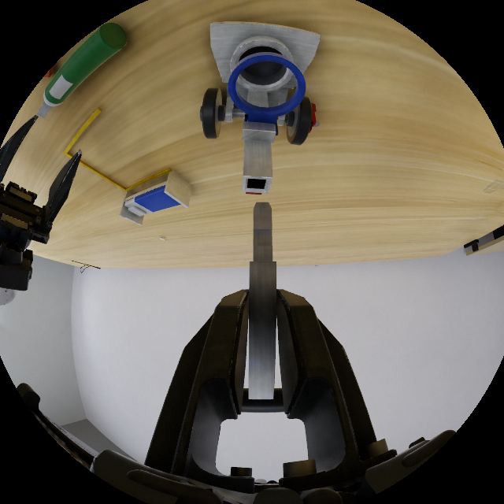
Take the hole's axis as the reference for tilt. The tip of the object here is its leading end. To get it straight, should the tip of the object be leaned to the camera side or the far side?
Lean it 3.0° to the far side.
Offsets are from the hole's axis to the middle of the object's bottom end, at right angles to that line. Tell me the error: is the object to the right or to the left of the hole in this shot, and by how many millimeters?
To the right, 3.0 millimeters
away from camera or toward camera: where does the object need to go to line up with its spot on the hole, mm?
toward camera, 3.2 mm
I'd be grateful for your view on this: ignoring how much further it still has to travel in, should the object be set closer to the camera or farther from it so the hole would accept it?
closer
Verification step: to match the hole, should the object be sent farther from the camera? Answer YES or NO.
NO
